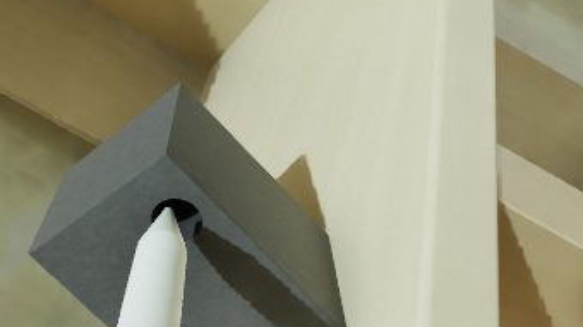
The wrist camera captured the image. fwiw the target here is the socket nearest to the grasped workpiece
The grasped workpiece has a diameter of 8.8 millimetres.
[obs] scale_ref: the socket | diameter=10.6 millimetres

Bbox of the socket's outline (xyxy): [151, 198, 202, 241]
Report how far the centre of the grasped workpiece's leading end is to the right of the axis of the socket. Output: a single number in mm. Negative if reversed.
-1.9
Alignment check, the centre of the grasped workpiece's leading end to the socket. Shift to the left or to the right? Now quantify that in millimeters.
Right, 1.9 mm
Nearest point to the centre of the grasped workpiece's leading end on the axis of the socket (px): [176, 224]
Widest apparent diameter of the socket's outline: 52 px
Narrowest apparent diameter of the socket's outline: 42 px
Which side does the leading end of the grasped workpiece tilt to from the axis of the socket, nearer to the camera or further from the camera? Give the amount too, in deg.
Further, 10°
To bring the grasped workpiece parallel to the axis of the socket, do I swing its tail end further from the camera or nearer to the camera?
Further
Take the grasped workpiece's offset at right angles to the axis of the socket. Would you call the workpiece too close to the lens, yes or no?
Yes
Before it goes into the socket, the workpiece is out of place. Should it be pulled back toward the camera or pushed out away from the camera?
Pushed out
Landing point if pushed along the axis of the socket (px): [169, 206]
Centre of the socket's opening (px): [176, 220]
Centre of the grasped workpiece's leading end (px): [168, 210]
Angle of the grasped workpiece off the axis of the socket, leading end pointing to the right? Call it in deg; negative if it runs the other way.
0
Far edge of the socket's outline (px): [173, 240]
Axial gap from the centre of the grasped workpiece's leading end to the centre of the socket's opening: 1.3 mm
